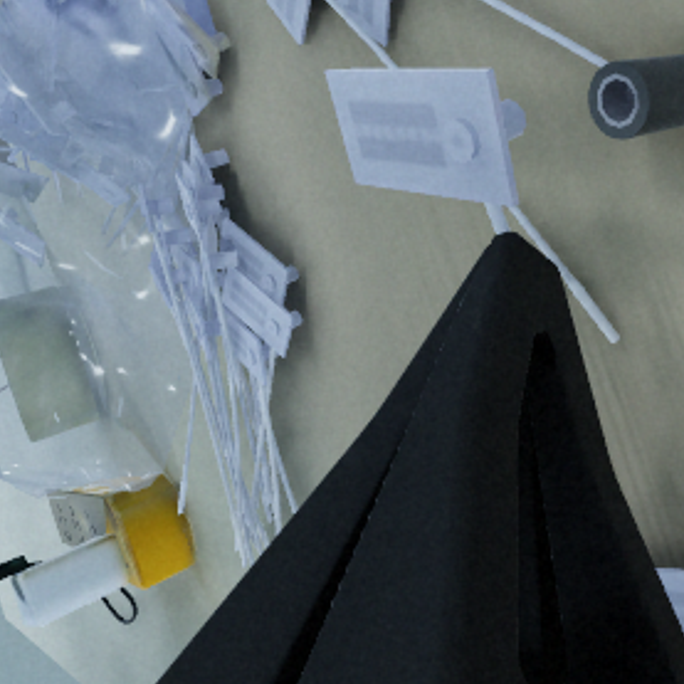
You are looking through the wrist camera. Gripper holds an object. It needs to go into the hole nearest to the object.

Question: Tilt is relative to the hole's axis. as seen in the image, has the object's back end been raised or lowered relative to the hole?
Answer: it's been lowered.
